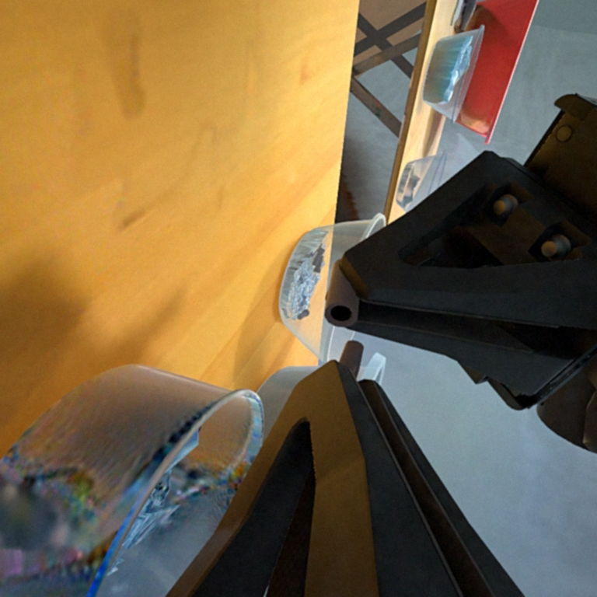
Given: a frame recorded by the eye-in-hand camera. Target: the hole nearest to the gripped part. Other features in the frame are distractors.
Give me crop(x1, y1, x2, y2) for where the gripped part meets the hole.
crop(310, 280, 420, 390)
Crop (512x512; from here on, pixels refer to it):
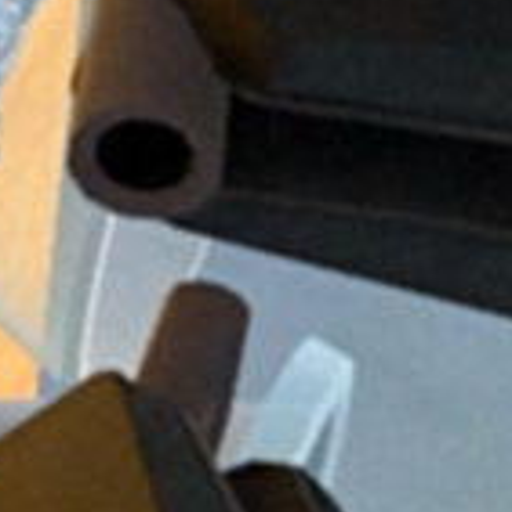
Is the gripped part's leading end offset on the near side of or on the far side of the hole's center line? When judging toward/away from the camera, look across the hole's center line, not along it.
Far side
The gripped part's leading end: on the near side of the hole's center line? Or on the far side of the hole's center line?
Far side
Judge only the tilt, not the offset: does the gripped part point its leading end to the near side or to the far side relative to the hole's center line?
Near side
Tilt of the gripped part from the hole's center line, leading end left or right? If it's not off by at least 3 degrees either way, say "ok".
Right
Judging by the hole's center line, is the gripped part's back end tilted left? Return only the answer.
Yes
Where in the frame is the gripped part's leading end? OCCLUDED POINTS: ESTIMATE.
[208, 307]
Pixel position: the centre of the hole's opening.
[143, 163]
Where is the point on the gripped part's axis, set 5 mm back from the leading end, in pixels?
[186, 384]
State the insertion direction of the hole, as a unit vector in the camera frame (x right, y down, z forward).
[0.17, -0.62, 0.77]
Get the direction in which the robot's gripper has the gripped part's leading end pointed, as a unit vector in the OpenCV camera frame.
[0.31, -0.70, 0.64]
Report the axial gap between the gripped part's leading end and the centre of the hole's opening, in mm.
7.2
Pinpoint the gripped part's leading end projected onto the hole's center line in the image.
[130, 254]
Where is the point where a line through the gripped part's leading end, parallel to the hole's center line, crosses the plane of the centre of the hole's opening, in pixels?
[217, 215]
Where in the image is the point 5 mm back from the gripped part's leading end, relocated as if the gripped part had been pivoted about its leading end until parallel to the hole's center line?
[201, 377]
